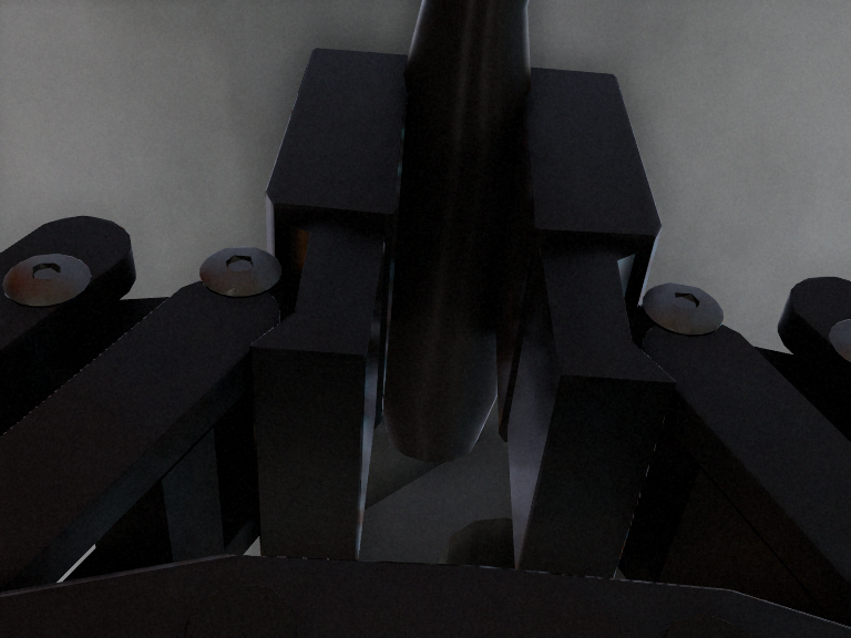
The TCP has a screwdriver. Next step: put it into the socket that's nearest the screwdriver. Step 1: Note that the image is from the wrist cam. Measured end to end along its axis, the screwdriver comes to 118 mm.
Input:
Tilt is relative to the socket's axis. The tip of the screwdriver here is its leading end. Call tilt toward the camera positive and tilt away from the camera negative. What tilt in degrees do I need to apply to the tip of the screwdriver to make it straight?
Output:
-11°
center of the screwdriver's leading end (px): (430, 443)
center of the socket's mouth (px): (503, 569)
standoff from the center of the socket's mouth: 17.9 mm
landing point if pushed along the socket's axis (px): (420, 563)
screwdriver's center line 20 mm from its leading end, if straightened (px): (447, 263)
